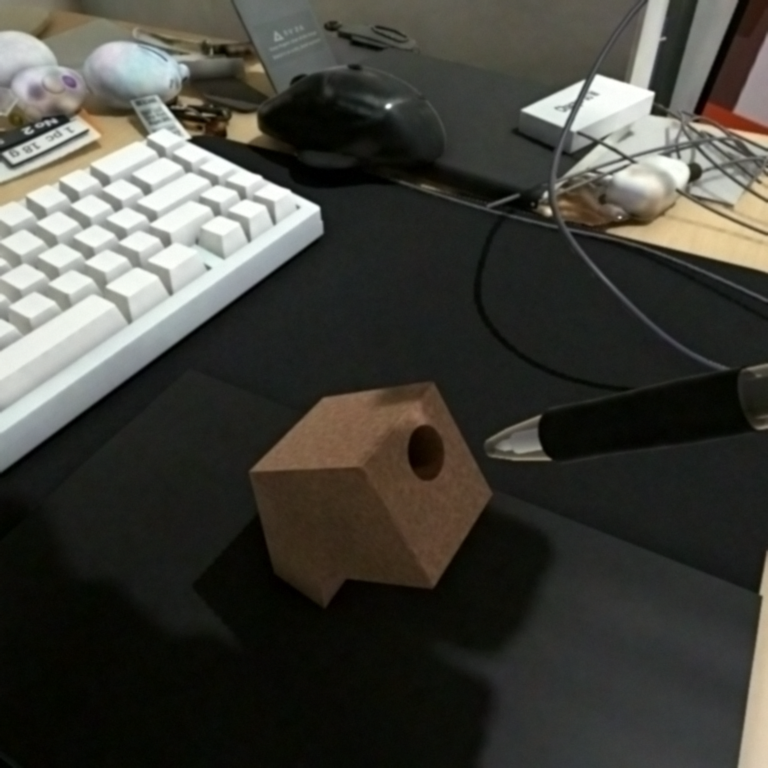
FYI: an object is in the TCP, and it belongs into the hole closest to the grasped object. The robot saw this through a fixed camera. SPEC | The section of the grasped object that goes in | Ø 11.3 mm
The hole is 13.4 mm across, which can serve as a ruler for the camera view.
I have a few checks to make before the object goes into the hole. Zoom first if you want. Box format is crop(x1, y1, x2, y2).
crop(250, 240, 620, 610)
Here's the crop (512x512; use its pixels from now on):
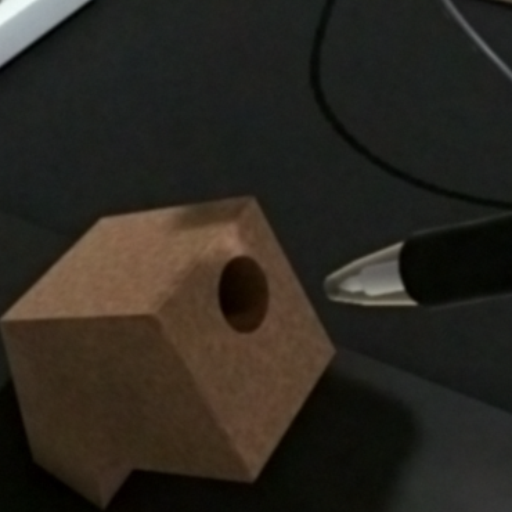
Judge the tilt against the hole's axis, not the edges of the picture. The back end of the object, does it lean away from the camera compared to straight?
No
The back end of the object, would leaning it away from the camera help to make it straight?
Yes
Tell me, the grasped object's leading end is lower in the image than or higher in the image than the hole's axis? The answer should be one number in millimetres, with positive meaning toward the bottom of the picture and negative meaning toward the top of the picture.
-0.2
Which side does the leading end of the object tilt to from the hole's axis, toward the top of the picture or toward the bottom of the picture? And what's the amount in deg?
down, 5.6°
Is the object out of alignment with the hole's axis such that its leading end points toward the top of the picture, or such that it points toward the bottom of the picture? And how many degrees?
down, 5.6°
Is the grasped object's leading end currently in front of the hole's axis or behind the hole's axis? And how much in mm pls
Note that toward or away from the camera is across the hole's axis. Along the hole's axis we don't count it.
in front, 0.3 mm
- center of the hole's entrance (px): (244, 294)
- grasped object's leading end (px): (331, 288)
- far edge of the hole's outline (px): (269, 292)
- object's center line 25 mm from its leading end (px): (468, 262)
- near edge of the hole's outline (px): (218, 296)
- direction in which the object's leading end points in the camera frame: [-0.64, 0.21, 0.74]
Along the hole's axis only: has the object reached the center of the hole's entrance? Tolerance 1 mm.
no
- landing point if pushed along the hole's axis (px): (243, 293)
